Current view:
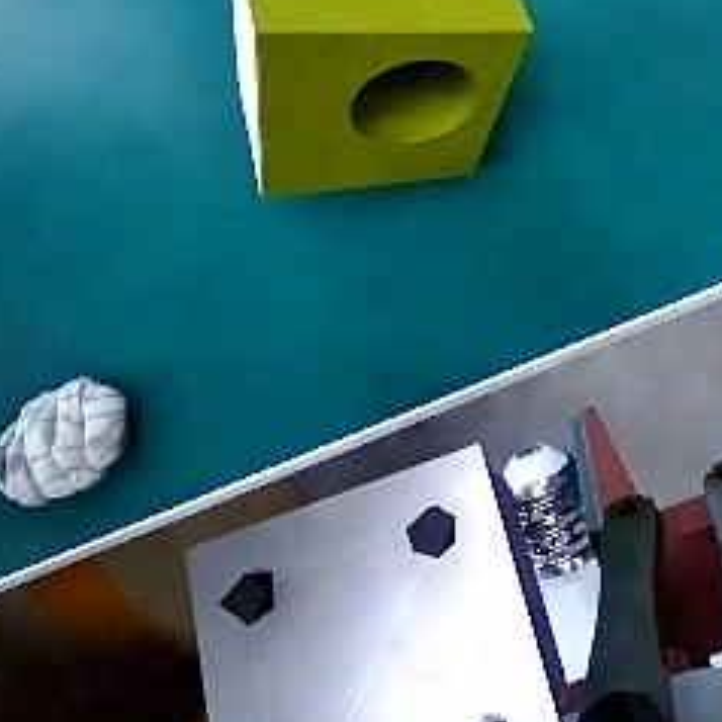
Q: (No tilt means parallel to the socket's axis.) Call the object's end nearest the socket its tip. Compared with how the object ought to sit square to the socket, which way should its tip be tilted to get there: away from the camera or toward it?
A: Away from the camera
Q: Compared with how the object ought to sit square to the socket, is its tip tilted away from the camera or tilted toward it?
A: Toward it
